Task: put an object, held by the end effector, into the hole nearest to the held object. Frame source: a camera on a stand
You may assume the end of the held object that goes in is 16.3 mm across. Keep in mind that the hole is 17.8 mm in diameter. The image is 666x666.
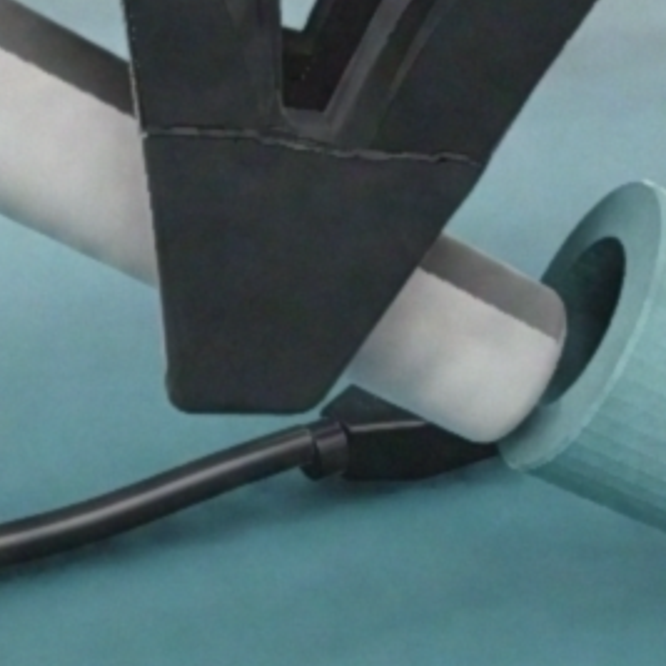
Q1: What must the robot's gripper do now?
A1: Swing the object's rear end 3 degrees down in the image and 2 degrees away from the camera, pivoting on its leading end. Shift the object 6.3 mm up in the image and 2.6 mm towards the camera. Then guide it straight in.

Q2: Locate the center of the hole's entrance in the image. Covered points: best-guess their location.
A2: (574, 320)

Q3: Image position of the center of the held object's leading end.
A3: (525, 371)

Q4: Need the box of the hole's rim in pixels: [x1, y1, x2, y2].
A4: [525, 236, 625, 406]

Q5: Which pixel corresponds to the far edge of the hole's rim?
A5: (545, 308)

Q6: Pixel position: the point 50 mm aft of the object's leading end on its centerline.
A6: (18, 110)

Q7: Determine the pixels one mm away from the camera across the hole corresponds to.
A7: 3.7

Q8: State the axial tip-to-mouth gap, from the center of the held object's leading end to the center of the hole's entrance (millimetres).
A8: 1.3 mm

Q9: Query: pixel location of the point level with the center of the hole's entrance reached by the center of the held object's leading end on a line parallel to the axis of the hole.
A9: (537, 376)

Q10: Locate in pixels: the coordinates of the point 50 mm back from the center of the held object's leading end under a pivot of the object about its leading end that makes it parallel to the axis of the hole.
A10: (3, 134)

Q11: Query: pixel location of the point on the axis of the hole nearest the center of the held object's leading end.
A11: (562, 314)
